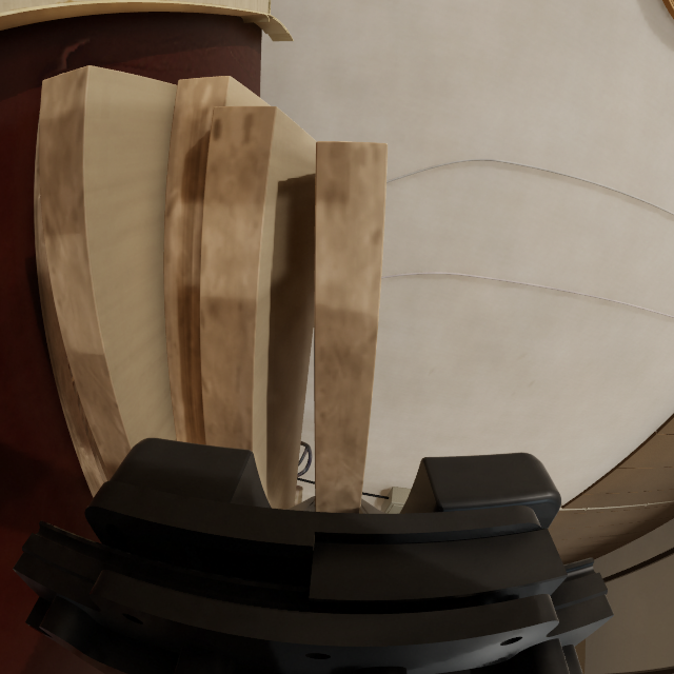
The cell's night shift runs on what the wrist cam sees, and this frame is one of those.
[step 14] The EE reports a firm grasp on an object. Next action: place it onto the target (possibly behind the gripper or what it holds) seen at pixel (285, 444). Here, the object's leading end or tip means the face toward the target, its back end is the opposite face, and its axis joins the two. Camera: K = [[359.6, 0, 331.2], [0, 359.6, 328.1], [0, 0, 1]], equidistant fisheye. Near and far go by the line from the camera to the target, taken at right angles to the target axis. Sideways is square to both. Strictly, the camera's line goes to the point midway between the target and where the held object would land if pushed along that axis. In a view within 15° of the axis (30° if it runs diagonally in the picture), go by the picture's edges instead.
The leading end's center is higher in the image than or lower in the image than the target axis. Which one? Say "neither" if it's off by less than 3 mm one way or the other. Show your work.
Leading end at (325, 450), target at (285, 444)
Gap along the axis ≈ 19.9 mm
Pushed straight on, it lands at (288, 443)
Its miss has a component of 1.1 px toward the top of the picture
Scale that way ≈ 1.91 px/mm
Offset = 1.1 / 1.91 = 0.6 mm
So: neither
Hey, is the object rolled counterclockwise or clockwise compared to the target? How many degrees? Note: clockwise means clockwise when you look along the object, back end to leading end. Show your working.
Across its leading end, its midline runs from (323, 575) to (330, 158)
Matched to the target, that would run from (323, 580) to (331, 159)
So it's rolled about 2° counterclockwise
So: counterclockwise, 2 deg
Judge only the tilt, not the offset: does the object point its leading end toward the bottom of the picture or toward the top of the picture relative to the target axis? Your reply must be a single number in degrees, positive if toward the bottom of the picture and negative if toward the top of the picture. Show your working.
Leading end at (325, 450)
10 mm back along its center line: (344, 451)
If it were straight, that would be at (344, 454)
The difference has a component of 2.3 px toward the top of the picture
At about 1.89 px/mm, that's 2.3 / 1.89 = 1.2 mm
Its back end leans asin(1.2 / 10) = 7° that way, so its leading end points toward the bottom of the picture
So: 7
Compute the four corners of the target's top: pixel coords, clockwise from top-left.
(277, 104), (334, 156), (292, 524), (259, 639)
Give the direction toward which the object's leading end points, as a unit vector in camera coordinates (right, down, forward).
[-1.00, -0.04, 0.05]
